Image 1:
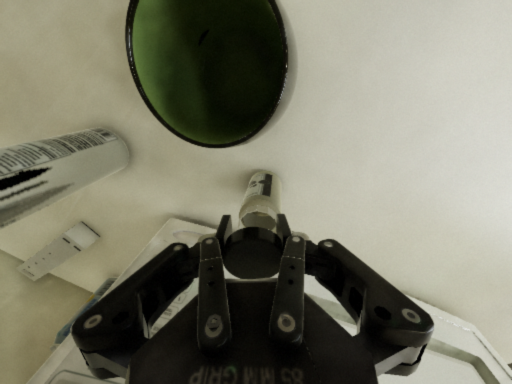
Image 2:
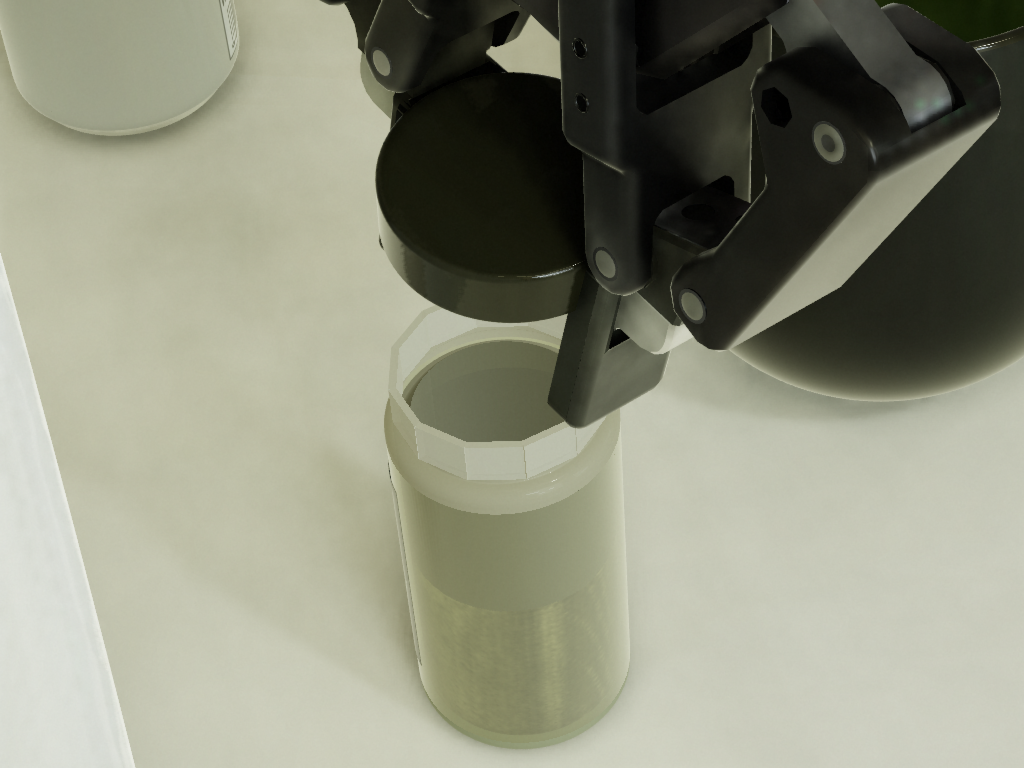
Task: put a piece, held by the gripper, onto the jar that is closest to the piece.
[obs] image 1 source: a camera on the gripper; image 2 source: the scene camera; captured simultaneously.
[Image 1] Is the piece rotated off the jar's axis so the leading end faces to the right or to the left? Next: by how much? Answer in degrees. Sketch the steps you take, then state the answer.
Leading end at x=253, y=248
10 mm back along its center line: x=253, y=259
If it were straight, that would be at x=252, y=259
The difference has a component of 1.7 px to the right
At about 1.41 px/mm, that's 1.7 / 1.41 = 1.2 mm
Its rear end leans asin(1.2 / 10) = 7° that way, so its leading end points to the left
Answer: Left, 7°
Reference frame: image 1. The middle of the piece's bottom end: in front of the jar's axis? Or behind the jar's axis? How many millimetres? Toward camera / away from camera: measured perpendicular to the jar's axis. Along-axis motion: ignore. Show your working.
Image 1: leading end at x=253, y=248, jar at x=258, y=227
Image 2: leading end at x=512, y=217, jar at x=496, y=365
Let g be the gap along the axis, d the offset away from image 1's camera, and s the offset to the right in image 1
s ≈ -0.6 mm
In image 1 it looks 16.3 mm out along the axis: 0.64 g + 0.77 d = 16.3
In image 2 it looks 24.3 mm out along the axis: 0.68 g - 0.34 d - 0.65 s = 24.3
Solving: g = 32.3 mm, d = -5.7 mm
Answer: In front, 5.7 mm
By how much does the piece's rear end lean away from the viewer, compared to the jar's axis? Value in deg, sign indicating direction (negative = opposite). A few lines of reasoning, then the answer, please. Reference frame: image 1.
If it were straight, the piece would be seen about 46° from end-on
It's seen about 48° from end-on
Its rear end leans 48 - 46 = 2° away from the viewer, so its leading end points toward the viewer
Answer: +2
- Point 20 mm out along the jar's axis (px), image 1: x=255, y=242
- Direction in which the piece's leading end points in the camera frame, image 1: [0.00, -0.51, 0.86]
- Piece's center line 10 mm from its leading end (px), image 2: x=511, y=178
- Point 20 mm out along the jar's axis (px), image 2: x=489, y=285
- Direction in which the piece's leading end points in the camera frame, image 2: [0.01, 0.58, 0.81]
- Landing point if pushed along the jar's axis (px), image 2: x=523, y=349
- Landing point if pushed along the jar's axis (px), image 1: x=258, y=222
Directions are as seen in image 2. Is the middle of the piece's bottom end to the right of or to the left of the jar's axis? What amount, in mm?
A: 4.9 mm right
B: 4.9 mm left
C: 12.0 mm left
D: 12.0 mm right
A
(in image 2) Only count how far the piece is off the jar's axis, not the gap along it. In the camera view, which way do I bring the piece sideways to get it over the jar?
To the left
